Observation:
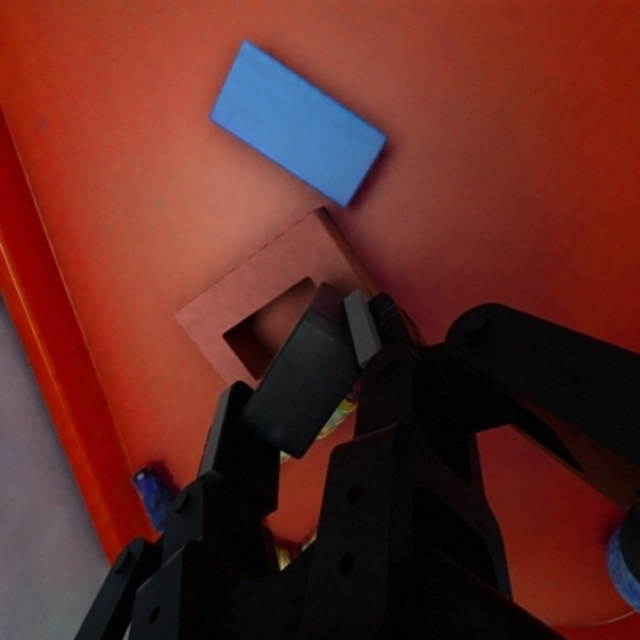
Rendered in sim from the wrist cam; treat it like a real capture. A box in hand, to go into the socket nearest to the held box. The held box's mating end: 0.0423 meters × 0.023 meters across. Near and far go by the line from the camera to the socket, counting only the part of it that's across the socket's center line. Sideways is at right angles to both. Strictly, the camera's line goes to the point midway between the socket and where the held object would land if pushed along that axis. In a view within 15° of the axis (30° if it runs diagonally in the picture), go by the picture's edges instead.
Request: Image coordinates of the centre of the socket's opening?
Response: (281, 331)

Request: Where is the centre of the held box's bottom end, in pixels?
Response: (320, 341)

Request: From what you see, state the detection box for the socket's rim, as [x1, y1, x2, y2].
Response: [220, 275, 345, 382]

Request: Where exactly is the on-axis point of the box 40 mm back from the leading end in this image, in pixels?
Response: (302, 386)

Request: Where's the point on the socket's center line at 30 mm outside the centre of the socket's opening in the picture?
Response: (260, 361)

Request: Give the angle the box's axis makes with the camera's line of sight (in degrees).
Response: 20 degrees

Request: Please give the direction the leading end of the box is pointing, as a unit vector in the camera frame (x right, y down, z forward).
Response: [0.13, -0.27, 0.95]

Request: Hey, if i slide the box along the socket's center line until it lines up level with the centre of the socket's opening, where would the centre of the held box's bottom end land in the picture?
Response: (321, 338)

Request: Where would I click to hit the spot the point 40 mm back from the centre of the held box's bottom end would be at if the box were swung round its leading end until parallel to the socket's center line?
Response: (301, 390)

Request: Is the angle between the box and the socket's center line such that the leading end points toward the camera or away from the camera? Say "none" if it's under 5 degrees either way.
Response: none

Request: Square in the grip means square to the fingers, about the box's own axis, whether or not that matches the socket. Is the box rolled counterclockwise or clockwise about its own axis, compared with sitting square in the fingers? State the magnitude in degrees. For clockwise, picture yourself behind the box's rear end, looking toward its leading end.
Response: Counterclockwise, 20 degrees

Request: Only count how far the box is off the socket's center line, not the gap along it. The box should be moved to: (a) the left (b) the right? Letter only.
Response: a

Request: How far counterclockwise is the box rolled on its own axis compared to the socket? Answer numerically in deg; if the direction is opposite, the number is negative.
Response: 24

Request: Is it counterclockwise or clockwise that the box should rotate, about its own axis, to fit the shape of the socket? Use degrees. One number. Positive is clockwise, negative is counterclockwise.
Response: 24
